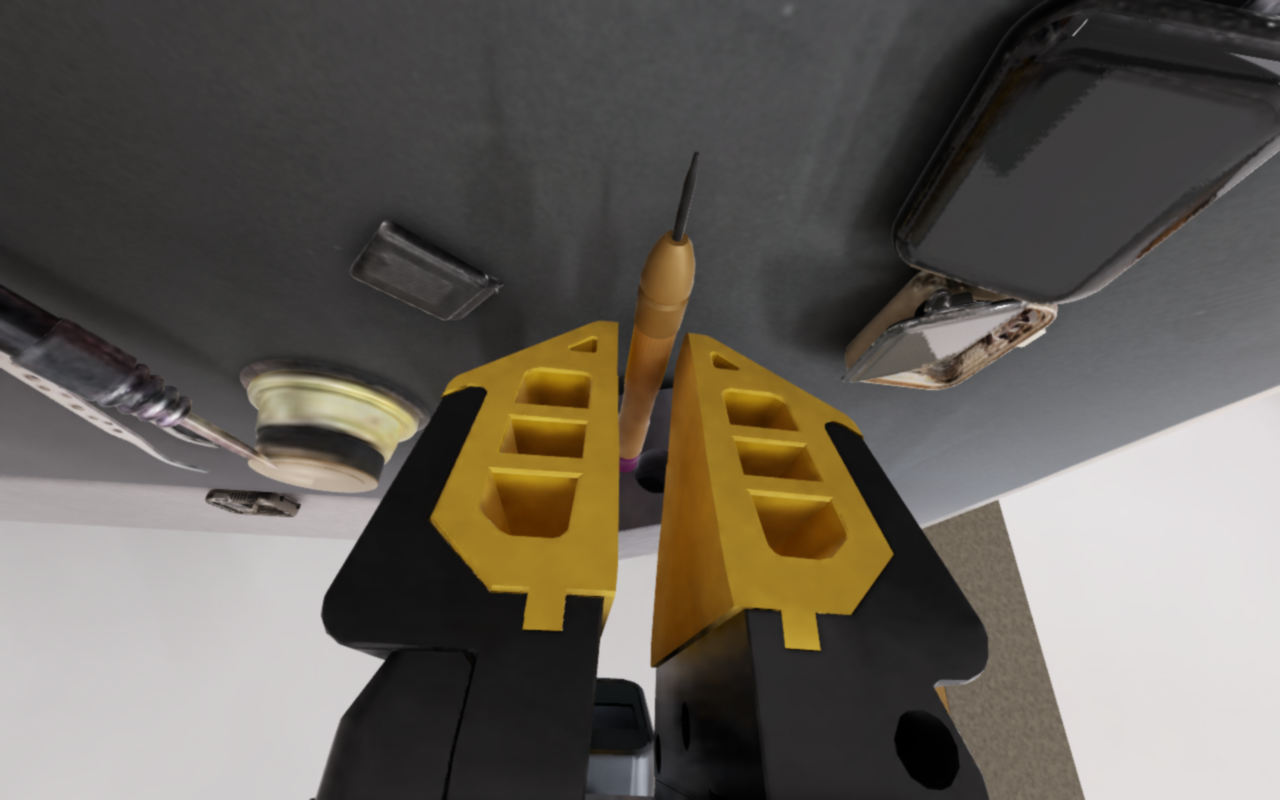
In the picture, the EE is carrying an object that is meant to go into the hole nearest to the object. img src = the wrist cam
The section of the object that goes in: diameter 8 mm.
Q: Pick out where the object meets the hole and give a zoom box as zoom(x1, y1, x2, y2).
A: zoom(540, 350, 750, 560)
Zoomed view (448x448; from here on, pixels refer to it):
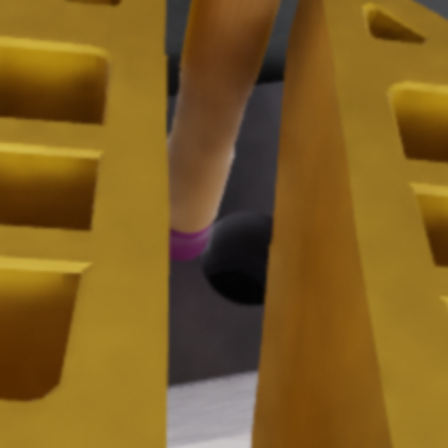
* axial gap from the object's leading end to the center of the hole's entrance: 1.6 mm
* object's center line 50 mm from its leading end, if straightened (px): x=208, y=57
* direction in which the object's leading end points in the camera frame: [-0.12, 0.51, 0.85]
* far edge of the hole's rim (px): x=260, y=212
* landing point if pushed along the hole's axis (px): x=179, y=240
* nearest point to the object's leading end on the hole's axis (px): x=251, y=253
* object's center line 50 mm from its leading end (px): x=229, y=24
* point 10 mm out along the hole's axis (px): x=258, y=232
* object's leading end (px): x=179, y=236

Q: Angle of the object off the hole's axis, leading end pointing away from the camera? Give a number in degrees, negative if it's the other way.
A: -5

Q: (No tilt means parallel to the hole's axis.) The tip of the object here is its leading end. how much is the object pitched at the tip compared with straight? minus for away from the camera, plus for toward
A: +5°
